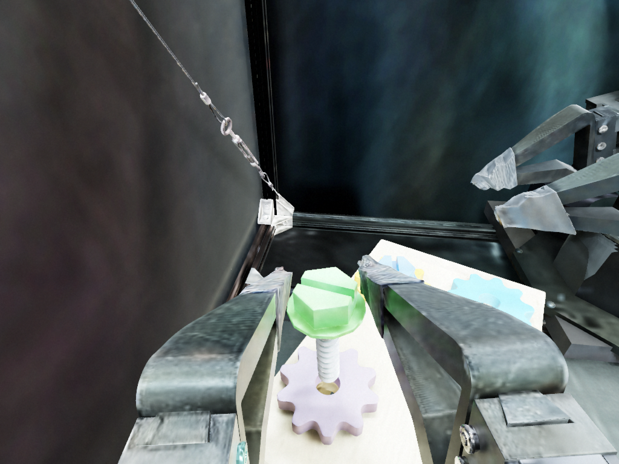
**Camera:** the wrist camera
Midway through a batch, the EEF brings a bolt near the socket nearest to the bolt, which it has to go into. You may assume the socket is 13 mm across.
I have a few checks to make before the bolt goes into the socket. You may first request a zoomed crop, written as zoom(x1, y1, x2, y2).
zoom(260, 290, 390, 420)
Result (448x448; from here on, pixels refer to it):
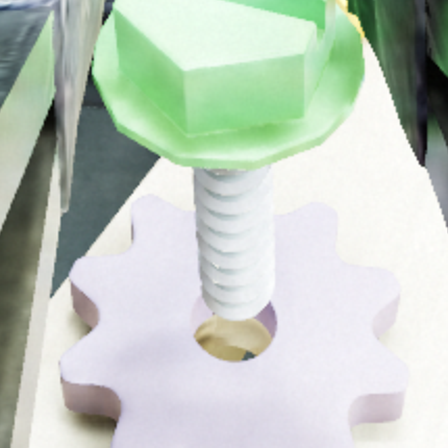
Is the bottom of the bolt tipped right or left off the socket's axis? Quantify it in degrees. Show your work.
Bottom at (237, 289)
50 mm back along its center line: (227, 48)
If it were straight, that would be at (245, 51)
The difference has a component of 17.4 px left
At about 8.08 px/mm, that's 17.4 / 8.08 = 2.2 mm
Its back end leans asin(2.2 / 50) = 3° that way, so its bottom points right
Final answer: right, 3°
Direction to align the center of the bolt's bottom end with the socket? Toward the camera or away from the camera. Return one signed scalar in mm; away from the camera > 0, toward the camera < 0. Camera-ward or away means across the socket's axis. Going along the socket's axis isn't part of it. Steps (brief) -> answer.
Bottom at (237, 289), socket at (233, 320)
Gap along the axis ≈ 10.9 mm
Pushed straight in, it lands at (235, 330)
Its miss has a component of 10.6 px toward the camera
Scale that way ≈ 6.06 px/mm
Offset = 10.6 / 6.06 = 1.7 mm
Final answer: 1.7
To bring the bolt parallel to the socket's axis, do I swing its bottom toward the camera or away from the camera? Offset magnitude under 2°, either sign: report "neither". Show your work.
Bottom at (237, 289)
50 mm back along its center line: (227, 48)
If it were straight, that would be at (245, 51)
The difference has a component of 2.2 px away from the camera
At about 5.98 px/mm, that's 2.2 / 5.98 = 0.4 mm
Its back end leans asin(0.4 / 50) = 0° that way
Final answer: neither
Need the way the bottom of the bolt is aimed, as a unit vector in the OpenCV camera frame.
[0.05, 0.83, 0.56]
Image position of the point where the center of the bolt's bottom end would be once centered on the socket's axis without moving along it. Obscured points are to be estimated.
(234, 278)
